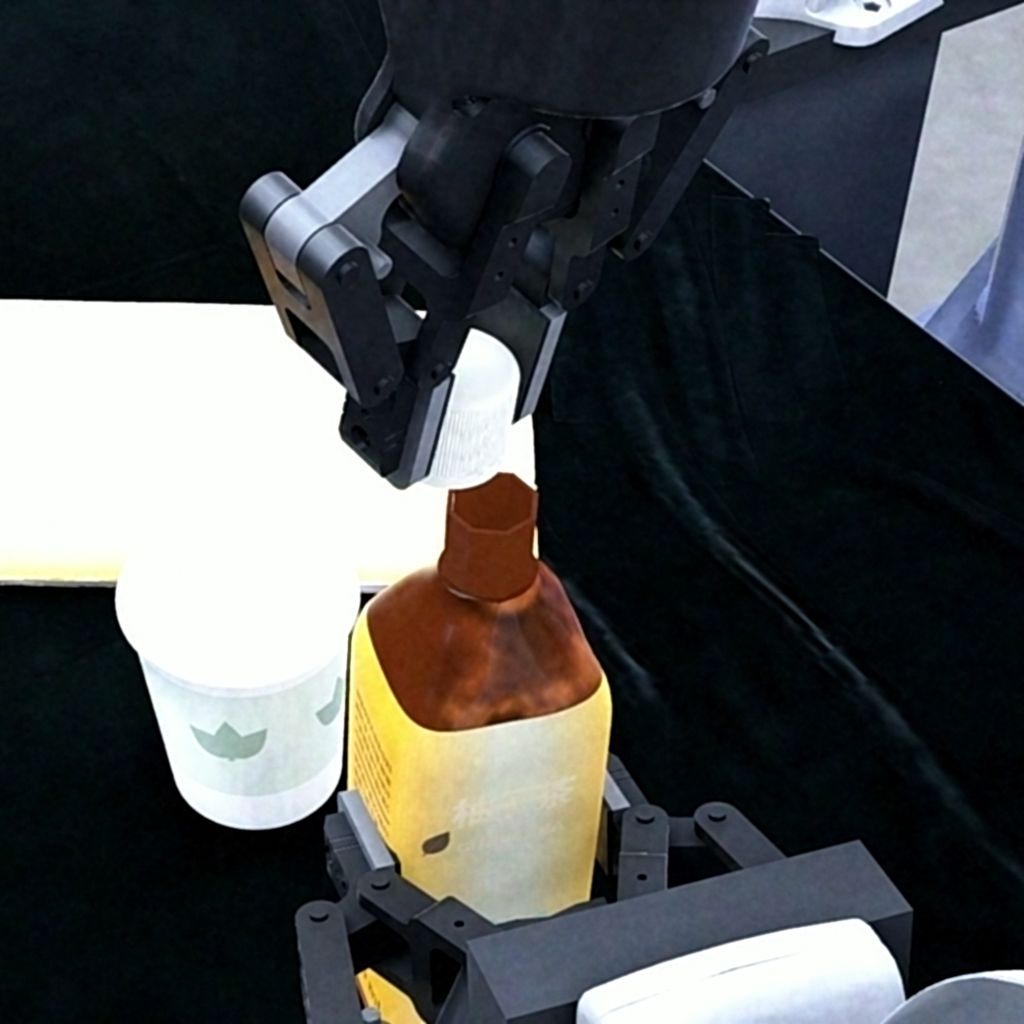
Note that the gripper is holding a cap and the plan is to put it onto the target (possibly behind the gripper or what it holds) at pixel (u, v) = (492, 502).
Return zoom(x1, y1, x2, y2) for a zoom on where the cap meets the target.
zoom(320, 310, 640, 630)
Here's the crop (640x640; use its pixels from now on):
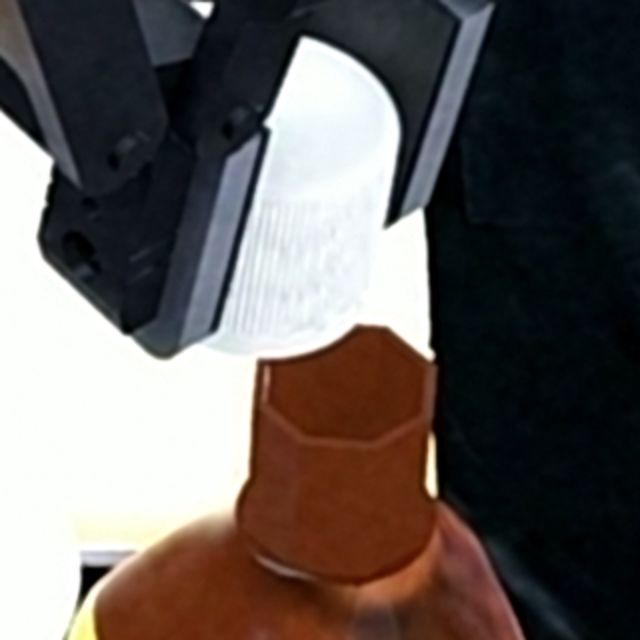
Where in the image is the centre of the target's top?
(344, 384)
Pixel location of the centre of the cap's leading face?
(248, 271)
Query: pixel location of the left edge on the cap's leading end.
(124, 256)
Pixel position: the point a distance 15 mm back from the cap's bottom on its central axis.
(263, 176)
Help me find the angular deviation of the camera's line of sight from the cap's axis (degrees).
47°
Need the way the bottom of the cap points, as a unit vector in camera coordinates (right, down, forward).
[-0.14, 0.70, 0.70]
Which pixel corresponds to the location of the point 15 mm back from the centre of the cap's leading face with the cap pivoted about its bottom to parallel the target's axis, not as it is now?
(252, 175)
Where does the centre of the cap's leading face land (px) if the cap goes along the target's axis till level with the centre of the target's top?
(242, 395)
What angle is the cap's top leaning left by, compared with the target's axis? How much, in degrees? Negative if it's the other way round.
-5
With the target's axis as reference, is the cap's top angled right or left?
right
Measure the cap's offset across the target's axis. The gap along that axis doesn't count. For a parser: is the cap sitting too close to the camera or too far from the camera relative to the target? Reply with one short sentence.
It is too close to the camera.
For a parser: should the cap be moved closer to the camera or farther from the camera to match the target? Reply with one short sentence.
It should be moved farther from the camera.
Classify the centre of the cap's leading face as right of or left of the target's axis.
left
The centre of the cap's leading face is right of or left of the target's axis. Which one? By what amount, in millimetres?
left, 12 mm
